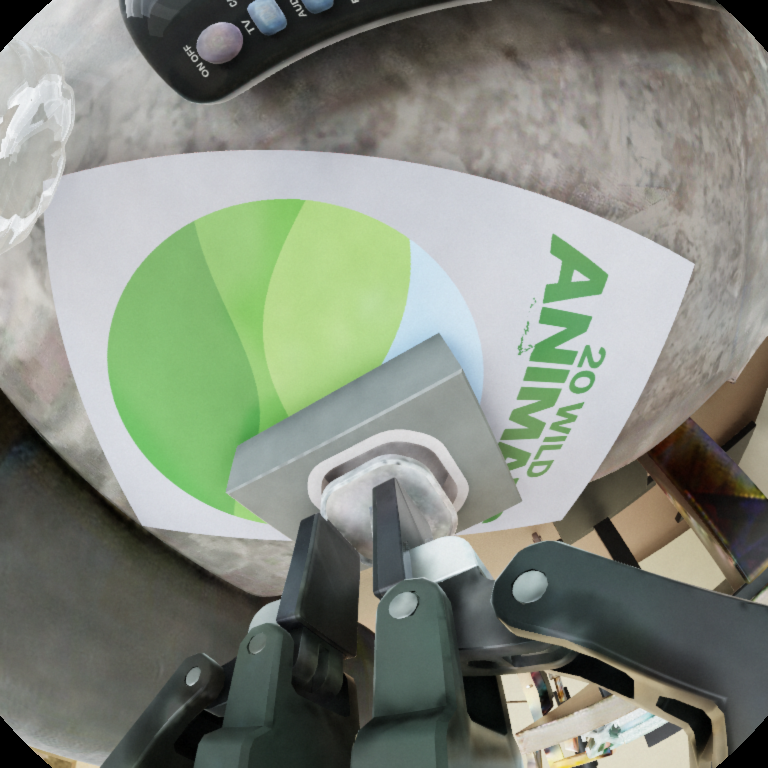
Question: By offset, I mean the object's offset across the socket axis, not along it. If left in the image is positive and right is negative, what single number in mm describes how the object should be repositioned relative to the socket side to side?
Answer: -1.7 mm
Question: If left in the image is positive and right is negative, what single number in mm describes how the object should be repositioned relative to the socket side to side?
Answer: -1.7 mm
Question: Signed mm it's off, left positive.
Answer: 1.7 mm
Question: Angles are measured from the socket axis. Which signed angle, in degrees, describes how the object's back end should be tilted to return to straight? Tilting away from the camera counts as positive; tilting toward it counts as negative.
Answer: +14°
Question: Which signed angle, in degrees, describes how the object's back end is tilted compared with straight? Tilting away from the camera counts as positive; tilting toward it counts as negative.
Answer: -14°
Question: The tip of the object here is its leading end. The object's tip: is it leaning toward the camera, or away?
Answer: away
